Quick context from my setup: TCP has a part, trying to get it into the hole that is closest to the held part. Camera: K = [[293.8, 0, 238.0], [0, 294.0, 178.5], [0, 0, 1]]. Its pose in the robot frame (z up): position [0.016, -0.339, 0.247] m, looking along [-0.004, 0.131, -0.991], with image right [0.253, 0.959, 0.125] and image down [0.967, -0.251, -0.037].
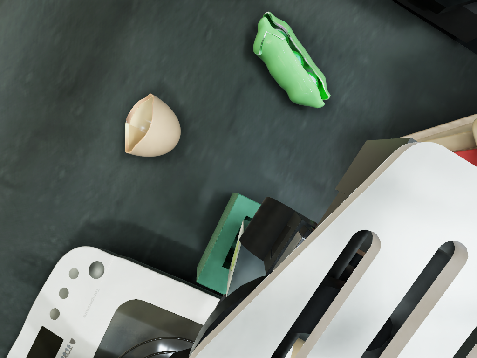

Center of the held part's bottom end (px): [251, 249]
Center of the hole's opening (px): [248, 247]
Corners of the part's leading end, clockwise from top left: [243, 219], [274, 227], [259, 279], [228, 271]
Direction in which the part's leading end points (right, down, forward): [0.01, -0.11, 0.99]

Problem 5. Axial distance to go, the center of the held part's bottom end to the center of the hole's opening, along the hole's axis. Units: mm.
Hard to tell from nearly end-on: roughly 6 to 28 mm. A look from the side would help.
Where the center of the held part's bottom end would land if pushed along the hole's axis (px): [249, 246]

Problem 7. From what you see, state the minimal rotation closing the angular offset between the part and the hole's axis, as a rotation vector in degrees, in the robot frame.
[-10, -6, 0]

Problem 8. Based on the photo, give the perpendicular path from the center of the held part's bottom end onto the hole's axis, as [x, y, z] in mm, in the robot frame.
[0.4, -0.4, 0.0]

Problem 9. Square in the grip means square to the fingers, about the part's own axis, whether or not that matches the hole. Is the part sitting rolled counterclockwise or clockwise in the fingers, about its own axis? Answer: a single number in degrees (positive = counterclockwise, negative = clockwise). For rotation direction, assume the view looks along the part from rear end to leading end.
16

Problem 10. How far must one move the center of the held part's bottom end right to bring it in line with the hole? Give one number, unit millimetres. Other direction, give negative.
0

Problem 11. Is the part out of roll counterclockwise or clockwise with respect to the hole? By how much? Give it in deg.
11° counterclockwise

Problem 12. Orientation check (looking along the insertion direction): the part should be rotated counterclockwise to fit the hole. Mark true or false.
False

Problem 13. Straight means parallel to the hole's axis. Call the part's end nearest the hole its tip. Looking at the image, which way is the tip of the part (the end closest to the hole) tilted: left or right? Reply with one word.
right

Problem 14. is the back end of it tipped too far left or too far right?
left

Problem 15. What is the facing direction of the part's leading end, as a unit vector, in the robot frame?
[-0.10, 0.17, -0.98]

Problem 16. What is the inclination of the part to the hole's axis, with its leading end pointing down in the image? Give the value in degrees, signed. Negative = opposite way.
-8
